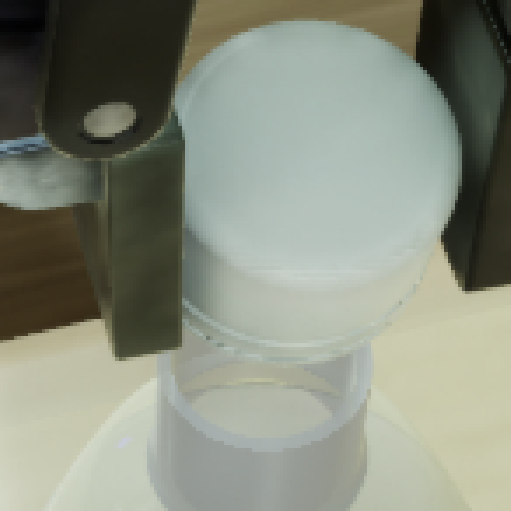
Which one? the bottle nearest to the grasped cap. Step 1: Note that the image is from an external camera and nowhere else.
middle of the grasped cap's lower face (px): (281, 230)
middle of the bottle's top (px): (265, 358)
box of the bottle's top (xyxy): [156, 272, 373, 450]
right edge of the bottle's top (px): (375, 363)
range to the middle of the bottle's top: 24.9 cm
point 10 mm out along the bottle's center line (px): (266, 308)
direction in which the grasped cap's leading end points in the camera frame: [0.09, 0.39, 0.92]
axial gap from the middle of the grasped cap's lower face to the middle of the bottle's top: 22.2 mm
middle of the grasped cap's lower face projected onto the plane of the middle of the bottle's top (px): (277, 345)
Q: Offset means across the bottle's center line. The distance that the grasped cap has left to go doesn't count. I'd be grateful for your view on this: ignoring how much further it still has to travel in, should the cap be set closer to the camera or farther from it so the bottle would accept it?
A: closer
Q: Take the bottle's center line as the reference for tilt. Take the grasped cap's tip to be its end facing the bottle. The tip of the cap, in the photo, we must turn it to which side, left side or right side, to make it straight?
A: right
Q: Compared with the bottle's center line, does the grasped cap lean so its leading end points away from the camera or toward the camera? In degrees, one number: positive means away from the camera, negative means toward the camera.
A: 15
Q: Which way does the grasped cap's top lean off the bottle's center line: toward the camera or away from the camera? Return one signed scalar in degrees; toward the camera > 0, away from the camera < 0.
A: 15
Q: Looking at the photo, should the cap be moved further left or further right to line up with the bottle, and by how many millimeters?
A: Further left, 1.3 mm
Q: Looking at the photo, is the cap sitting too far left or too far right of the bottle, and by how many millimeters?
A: Too far right, 1.3 mm
